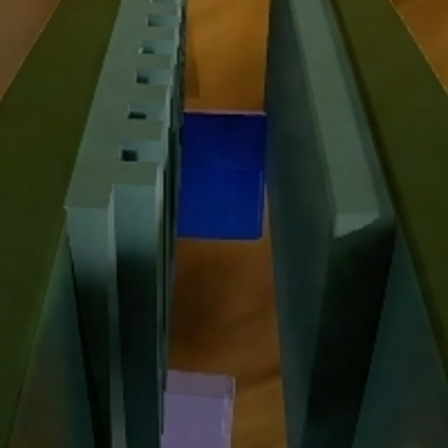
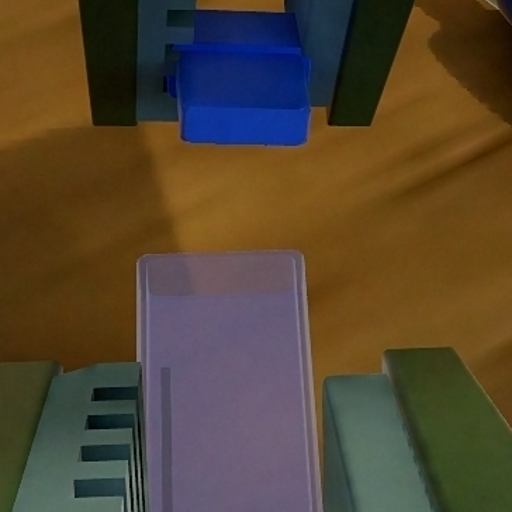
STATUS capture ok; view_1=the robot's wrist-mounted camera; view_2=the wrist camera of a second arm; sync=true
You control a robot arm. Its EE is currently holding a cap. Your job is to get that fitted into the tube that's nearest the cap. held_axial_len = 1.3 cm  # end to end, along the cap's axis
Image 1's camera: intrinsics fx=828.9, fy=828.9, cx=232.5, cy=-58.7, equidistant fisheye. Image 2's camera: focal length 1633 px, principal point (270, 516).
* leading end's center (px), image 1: (215, 235)
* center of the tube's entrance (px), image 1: (184, 382)
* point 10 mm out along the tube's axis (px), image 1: (188, 303)
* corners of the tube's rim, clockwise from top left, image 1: (141, 368), (230, 377), (228, 397), (136, 387)
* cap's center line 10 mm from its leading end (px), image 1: (219, 138)
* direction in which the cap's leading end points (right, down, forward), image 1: [-0.04, 0.99, -0.12]
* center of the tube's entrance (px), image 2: (221, 275)
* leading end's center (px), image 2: (245, 126)
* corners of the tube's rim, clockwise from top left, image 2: (145, 259), (294, 253), (294, 292), (149, 297)
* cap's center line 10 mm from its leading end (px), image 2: (237, 54)
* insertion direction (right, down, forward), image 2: [0.04, 0.84, -0.55]
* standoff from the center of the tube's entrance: 16.6 mm
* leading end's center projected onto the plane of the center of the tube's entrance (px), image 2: (254, 303)
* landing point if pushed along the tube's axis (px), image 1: (206, 370)

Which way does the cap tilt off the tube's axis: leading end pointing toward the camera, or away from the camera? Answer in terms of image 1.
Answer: toward

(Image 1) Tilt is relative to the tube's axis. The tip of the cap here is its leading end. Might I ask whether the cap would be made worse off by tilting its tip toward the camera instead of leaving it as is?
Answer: Yes

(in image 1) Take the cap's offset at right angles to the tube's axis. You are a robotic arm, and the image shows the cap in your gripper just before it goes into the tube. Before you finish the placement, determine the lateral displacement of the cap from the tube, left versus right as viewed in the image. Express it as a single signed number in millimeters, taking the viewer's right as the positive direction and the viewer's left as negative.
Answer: +2.3 mm

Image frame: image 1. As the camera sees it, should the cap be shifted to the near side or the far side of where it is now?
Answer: the near side

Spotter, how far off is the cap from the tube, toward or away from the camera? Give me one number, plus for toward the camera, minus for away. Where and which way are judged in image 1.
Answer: -2.7 mm

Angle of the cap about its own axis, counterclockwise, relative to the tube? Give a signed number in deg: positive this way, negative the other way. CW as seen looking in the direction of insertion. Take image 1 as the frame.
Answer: 5.7

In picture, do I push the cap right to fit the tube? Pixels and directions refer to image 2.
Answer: No

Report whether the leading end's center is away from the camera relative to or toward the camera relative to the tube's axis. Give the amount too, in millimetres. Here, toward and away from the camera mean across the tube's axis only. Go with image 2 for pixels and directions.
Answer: away, 2.9 mm

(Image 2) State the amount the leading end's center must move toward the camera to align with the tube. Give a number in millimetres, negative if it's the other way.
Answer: 2.9
